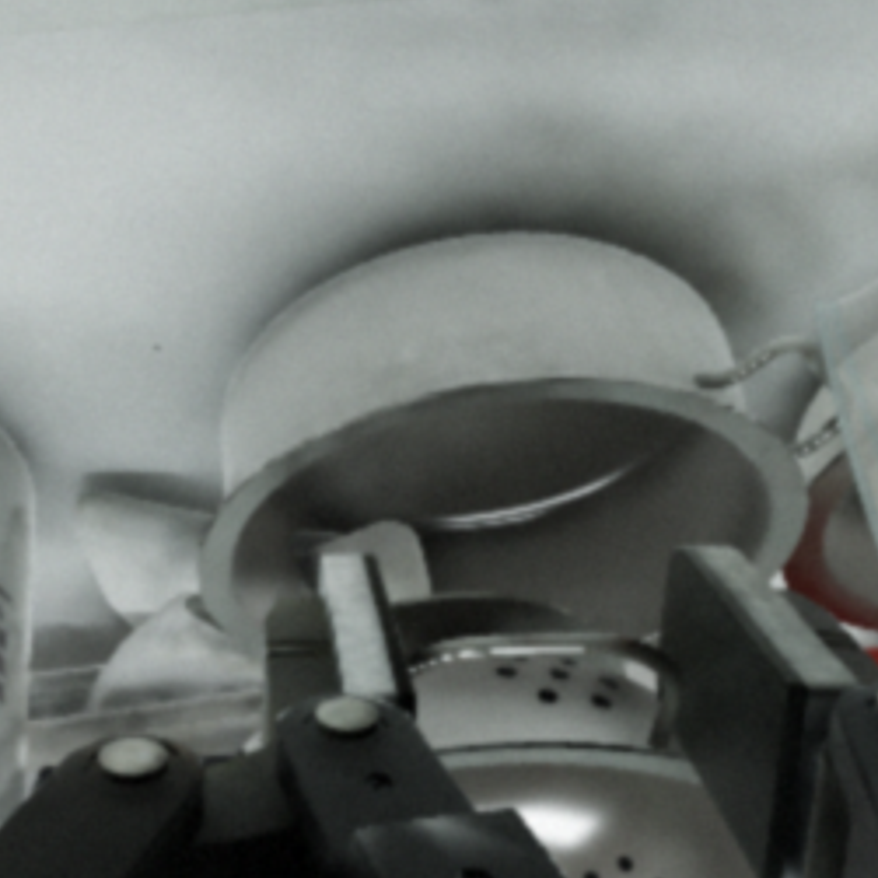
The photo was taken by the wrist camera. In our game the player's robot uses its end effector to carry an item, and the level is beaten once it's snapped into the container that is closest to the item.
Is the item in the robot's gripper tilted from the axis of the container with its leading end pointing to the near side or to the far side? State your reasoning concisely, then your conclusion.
If it were straight, the item would be seen about 65° from end-on
It's seen about 57° from end-on
Its tail end leans 65 - 57 = 8° to the near side, so its leading end points to the far side
So: Far side
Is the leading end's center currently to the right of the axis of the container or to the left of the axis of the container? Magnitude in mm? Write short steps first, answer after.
Leading end at [446, 700], container at [494, 565]
Gap along the axis ≈ 23.1 mm
Pushed straight in, it lands at [430, 576]
Its miss has a component of 65.8 px left
Scale that way ≈ 5.99 px/mm
Offset = 65.8 / 5.99 = 11.0 mm
So: Left, 11.0 mm
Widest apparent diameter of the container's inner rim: 551 px
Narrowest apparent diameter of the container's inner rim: 272 px
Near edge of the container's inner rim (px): [477, 407]
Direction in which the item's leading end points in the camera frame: [0.00, -0.75, 0.66]
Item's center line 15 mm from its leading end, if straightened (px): [458, 787]
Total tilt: 9°
